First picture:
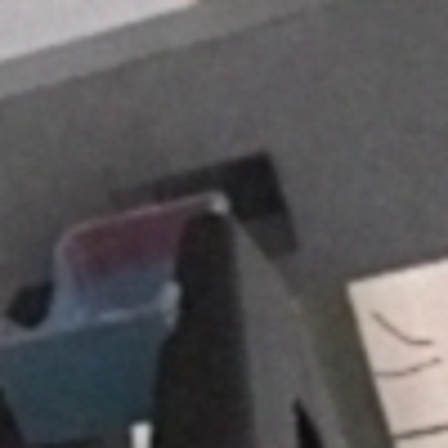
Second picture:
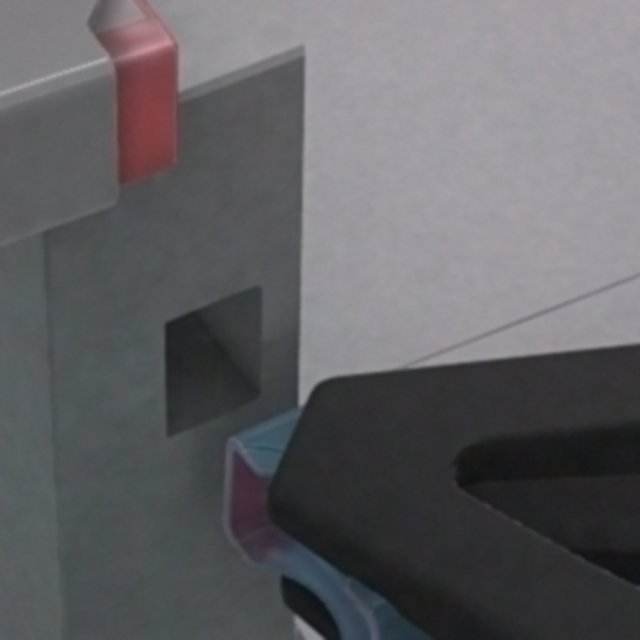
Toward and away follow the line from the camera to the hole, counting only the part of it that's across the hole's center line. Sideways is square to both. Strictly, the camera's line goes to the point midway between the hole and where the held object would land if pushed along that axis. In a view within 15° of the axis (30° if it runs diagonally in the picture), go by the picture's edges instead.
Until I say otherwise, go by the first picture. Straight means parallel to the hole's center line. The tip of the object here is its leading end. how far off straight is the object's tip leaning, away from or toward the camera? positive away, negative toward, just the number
-5°
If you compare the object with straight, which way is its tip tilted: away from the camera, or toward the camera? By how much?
Toward the camera, 5 degrees
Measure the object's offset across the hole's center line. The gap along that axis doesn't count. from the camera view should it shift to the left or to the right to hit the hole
to the right
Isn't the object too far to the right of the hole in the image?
No
